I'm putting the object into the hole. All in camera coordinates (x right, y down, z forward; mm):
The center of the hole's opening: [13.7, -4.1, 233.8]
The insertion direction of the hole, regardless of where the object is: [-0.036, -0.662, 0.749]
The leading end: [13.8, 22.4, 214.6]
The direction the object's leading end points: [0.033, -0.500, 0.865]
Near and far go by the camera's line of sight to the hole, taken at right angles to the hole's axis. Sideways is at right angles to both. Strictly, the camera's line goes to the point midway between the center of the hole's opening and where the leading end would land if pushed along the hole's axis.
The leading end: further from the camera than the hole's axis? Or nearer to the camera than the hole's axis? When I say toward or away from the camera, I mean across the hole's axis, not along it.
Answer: further

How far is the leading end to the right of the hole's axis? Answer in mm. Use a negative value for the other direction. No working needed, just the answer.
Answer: -1.9

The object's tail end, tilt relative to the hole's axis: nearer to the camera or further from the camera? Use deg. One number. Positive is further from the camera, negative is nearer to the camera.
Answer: -12

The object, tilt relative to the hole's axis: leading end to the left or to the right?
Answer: right
